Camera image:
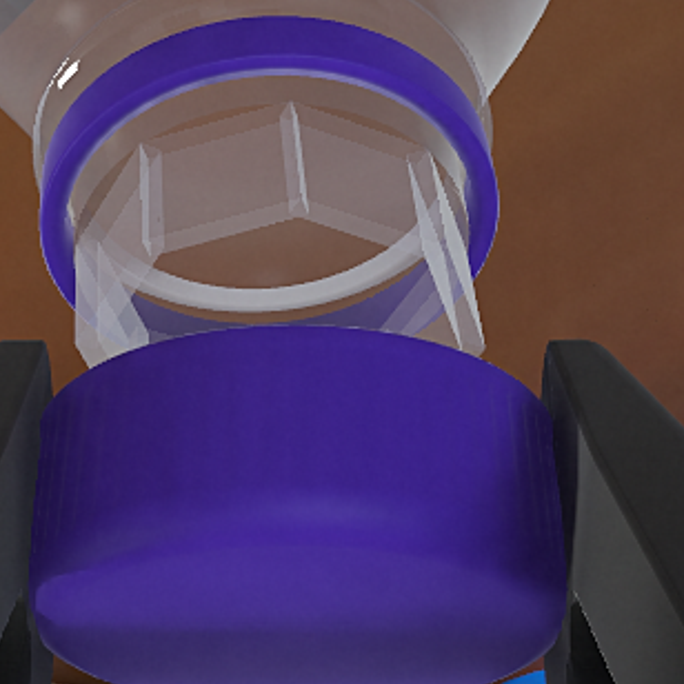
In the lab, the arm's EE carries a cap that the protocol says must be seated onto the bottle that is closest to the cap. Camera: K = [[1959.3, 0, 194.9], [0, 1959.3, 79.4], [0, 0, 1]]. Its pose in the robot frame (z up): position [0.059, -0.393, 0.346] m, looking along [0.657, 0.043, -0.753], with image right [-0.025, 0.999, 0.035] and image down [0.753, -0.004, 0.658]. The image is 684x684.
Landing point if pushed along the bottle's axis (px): [286, 359]
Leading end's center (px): [294, 442]
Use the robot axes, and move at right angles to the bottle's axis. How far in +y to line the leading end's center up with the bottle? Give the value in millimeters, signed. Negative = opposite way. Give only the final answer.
0
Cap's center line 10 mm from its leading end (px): [295, 612]
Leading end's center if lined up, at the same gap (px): [288, 431]
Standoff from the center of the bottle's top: 6 mm
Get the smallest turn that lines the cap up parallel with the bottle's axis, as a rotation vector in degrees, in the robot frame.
[-3, -14, 0]
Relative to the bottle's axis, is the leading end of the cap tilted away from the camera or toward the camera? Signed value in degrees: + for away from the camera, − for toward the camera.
-13.5
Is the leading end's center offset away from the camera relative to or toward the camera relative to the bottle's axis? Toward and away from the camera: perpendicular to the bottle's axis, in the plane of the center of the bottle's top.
Away
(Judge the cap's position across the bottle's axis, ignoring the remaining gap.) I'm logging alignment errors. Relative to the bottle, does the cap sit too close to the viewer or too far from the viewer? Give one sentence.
It sits too far from the viewer.
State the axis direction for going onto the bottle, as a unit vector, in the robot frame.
[0.00, 0.00, -1.00]
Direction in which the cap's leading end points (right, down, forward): [0.02, -0.82, 0.57]
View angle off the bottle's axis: 49.1 degrees
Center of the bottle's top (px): [281, 347]
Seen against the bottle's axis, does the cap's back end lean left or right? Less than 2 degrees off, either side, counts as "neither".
Left
